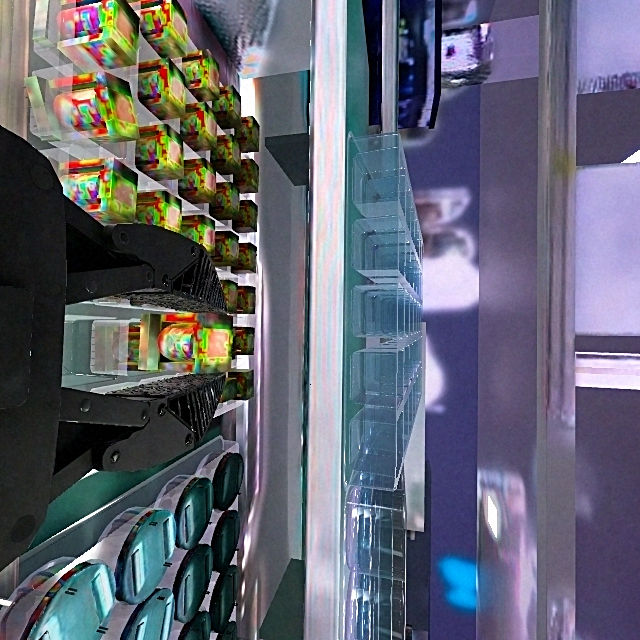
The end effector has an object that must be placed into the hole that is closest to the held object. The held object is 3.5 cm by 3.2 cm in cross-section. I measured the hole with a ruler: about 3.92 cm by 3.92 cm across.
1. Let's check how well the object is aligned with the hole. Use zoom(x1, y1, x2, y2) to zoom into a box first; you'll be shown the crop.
zoom(0, 180, 320, 500)
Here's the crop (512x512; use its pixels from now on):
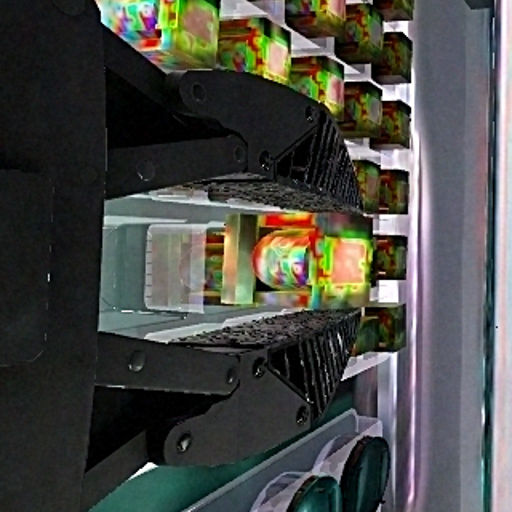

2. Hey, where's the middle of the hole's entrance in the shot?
(148, 271)

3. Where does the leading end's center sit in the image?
(260, 258)

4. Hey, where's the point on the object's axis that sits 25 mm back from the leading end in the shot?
(300, 259)

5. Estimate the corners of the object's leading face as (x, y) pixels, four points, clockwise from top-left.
(223, 223), (296, 228), (293, 290), (219, 293)

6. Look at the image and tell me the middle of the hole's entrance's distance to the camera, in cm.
25.0 cm

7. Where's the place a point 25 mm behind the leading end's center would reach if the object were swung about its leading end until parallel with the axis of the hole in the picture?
(317, 260)

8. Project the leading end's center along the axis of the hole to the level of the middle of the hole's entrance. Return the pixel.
(182, 256)

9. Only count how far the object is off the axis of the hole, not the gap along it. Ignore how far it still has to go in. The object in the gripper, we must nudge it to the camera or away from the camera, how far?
To the camera, 15.9 mm.

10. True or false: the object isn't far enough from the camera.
False

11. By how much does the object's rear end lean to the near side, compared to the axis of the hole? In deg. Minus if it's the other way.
20.9

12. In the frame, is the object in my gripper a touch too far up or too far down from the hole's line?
up

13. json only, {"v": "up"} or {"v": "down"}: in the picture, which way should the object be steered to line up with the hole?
{"v": "down"}

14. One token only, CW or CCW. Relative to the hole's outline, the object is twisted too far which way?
CW

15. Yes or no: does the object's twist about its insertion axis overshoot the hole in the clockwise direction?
Yes

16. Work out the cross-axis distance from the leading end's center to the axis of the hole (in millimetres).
17.0

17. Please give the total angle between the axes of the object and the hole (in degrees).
20.9
